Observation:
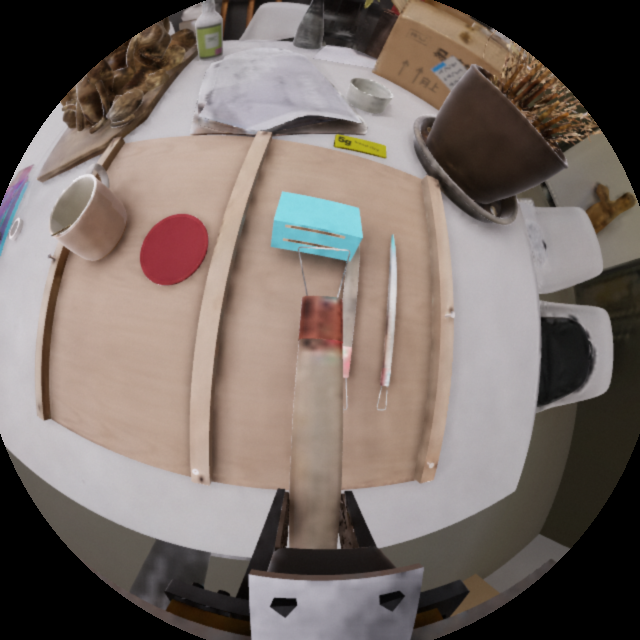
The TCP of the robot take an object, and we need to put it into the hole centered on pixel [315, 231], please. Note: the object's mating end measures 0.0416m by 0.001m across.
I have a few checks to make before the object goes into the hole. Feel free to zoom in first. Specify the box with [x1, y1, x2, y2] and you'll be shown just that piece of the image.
[150, 140, 470, 460]
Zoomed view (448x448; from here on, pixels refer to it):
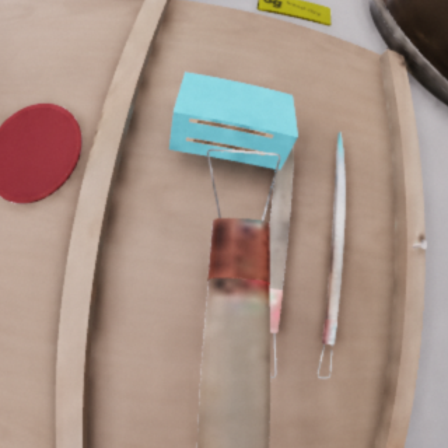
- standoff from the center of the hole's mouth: 23 mm
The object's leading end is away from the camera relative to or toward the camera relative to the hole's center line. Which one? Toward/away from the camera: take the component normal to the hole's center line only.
toward
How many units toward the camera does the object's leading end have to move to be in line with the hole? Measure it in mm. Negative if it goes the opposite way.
-3
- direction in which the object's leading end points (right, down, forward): [0.04, -0.89, 0.46]
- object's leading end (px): (244,151)
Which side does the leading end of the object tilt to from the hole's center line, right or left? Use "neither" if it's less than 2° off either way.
neither
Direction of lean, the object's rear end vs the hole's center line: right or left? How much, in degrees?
0°
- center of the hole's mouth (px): (231,127)
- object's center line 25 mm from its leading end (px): (242,185)
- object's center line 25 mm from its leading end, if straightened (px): (242,184)
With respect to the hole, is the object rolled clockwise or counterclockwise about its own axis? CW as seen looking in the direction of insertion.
counterclockwise
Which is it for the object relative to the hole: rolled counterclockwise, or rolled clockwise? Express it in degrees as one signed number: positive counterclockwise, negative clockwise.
10
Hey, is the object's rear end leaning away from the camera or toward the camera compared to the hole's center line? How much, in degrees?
0°
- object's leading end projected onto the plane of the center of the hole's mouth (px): (245,125)
